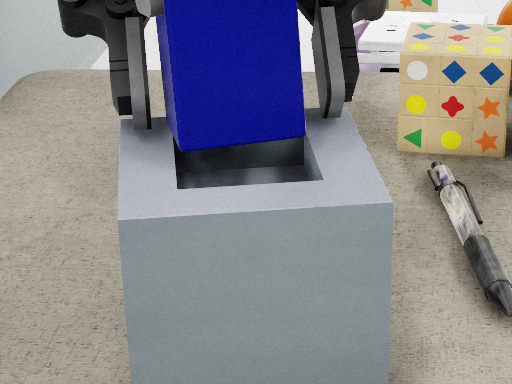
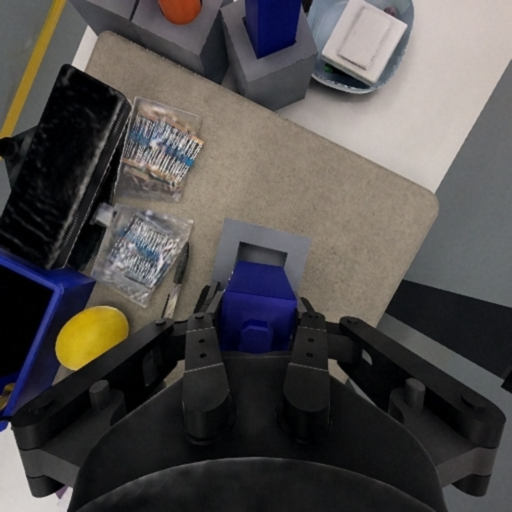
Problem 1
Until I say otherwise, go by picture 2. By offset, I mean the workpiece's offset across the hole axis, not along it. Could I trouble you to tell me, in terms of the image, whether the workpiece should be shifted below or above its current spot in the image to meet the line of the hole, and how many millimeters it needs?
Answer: Above, 13.2 mm
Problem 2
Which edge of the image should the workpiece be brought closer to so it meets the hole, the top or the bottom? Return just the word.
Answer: top
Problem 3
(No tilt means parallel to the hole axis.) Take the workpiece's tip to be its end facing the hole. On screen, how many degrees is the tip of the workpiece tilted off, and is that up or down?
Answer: 8°, up
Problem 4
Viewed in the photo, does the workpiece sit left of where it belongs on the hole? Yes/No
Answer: Yes
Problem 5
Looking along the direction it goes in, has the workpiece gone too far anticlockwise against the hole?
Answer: Yes
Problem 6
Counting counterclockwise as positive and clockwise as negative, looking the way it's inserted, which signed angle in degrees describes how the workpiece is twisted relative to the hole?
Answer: 5°
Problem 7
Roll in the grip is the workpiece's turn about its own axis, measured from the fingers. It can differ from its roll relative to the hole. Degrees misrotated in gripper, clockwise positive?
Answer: +9°
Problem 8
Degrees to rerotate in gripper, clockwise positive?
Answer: -9°
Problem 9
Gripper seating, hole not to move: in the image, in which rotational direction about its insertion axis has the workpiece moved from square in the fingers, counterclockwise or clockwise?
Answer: Clockwise
